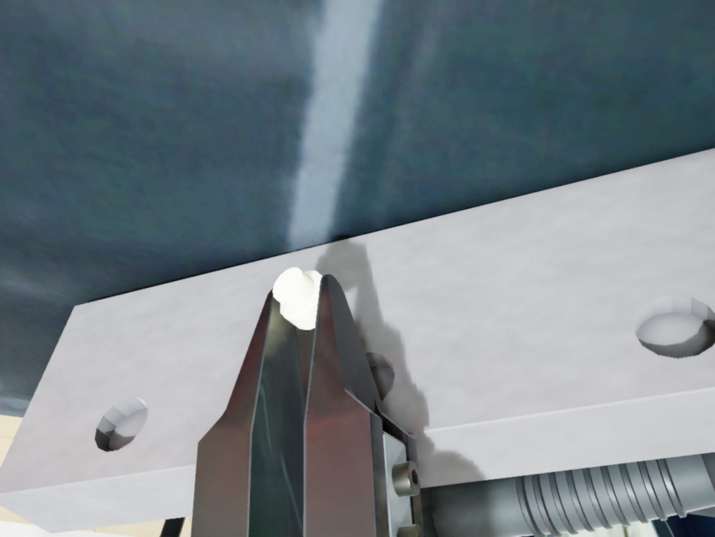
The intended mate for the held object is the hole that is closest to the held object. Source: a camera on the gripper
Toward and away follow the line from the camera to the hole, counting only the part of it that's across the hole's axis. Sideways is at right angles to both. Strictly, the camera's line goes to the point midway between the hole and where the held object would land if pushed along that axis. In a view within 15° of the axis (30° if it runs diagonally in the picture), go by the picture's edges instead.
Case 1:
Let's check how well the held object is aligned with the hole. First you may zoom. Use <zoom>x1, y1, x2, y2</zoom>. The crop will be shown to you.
<zoom>210, 230, 430, 450</zoom>
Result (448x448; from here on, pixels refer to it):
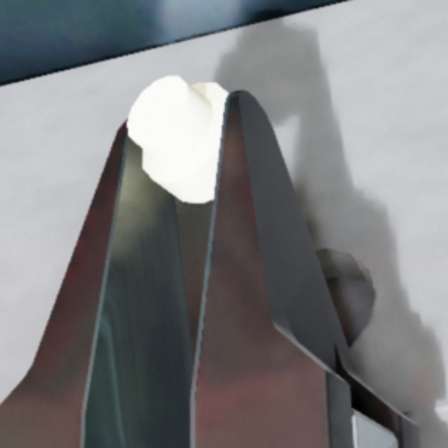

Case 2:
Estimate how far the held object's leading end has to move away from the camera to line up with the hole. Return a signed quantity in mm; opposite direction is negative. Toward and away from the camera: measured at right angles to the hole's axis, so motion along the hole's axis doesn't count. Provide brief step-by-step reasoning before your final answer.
Leading end at (217,156), hole at (309,306)
Gap along the axis ≈ 23.0 mm
Pushed straight in, it lands at (294,276)
Its miss has a component of 33.5 px away from the camera
Scale that way ≈ 6.65 px/mm
Offset = 33.5 / 6.65 = 5.0 mm
Answer: -5.0

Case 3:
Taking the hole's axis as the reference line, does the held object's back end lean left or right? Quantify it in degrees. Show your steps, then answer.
Leading end at (217,156)
10 mm back along its center line: (157,109)
If it were straight, that would be at (178,95)
The difference has a component of 25.3 px left
At about 9.96 px/mm, that's 25.3 / 9.96 = 2.5 mm
Its back end leans asin(2.5 / 10) = 14° that way, so its leading end points right
Answer: Left, 14°
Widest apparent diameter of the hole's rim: 138 px
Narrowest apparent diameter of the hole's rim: 107 px
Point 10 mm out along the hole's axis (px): (278,257)
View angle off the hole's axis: 39°
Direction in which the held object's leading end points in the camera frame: [0.57, 0.52, 0.64]
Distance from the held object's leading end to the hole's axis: 5.1 mm
